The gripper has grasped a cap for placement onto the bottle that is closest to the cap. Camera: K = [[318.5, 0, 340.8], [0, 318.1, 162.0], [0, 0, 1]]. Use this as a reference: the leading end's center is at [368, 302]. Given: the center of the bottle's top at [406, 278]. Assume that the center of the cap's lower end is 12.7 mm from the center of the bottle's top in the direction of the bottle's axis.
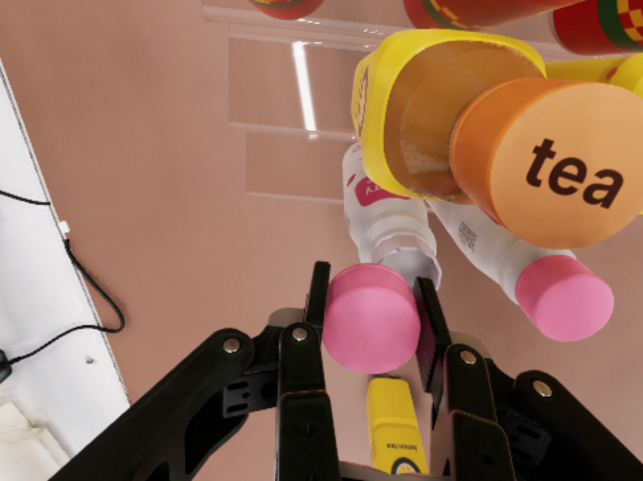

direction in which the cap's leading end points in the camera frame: [0.03, -0.21, 0.98]
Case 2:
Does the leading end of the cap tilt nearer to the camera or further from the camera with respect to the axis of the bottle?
further
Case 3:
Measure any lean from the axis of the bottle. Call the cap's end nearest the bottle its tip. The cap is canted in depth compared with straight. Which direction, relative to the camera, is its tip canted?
Away from the camera
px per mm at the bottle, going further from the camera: 1.8
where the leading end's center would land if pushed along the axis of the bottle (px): [366, 284]
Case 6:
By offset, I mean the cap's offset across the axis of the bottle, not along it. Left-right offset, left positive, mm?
19.7 mm
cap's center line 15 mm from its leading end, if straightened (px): [372, 328]
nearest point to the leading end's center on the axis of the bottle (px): [412, 295]
